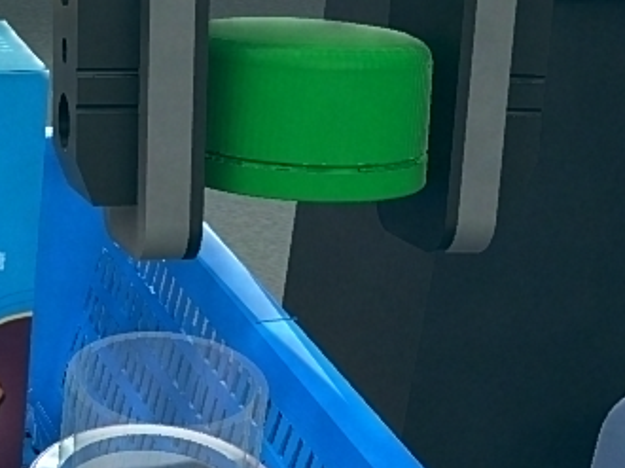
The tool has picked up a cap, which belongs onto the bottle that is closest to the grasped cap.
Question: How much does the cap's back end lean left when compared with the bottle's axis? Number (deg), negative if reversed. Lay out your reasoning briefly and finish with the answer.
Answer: Lower end at [298, 174]
10 mm back along its center line: [303, 91]
If it were straight, that would be at [309, 96]
The difference has a component of 6.0 px left
At about 8.45 px/mm, that's 6.0 / 8.45 = 0.7 mm
Its back end leans asin(0.7 / 10) = 4° that way, so its lower end points right
Final answer: 4
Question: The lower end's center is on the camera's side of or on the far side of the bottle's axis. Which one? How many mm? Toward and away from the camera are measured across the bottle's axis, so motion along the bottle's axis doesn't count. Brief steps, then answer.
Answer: Lower end at [298, 174], bottle at [168, 379]
Gap along the axis ≈ 25.8 mm
Pushed straight on, it lands at [271, 361]
Its miss has a component of 31.0 px away from the camera
Scale that way ≈ 3.87 px/mm
Offset = 31.0 / 3.87 = 8.0 mm
Final answer: 8.0 mm to the far side
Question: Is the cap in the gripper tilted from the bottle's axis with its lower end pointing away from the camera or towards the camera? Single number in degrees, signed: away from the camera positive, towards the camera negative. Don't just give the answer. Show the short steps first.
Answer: Lower end at [298, 174]
10 mm back along its center line: [303, 91]
If it were straight, that would be at [309, 96]
The difference has a component of 5.0 px away from the camera
At about 2.76 px/mm, that's 5.0 / 2.76 = 1.8 mm
Its back end leans asin(1.8 / 10) = 10° that way, so its lower end points towards the camera
Final answer: -10
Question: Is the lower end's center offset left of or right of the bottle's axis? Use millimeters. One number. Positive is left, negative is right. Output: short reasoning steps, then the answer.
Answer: Lower end at [298, 174], bottle at [168, 379]
Gap along the axis ≈ 25.8 mm
Pushed straight on, it lands at [271, 361]
Its miss has a component of 100.4 px right
Scale that way ≈ 8.0 px/mm
Offset = 100.4 / 8.0 = 12.6 mm
Final answer: -12.6
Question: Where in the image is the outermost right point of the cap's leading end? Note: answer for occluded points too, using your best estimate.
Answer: [424, 182]
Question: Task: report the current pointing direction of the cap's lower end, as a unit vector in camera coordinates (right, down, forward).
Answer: [-0.07, 0.96, 0.27]
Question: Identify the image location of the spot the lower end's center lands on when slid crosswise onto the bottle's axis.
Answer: [189, 186]
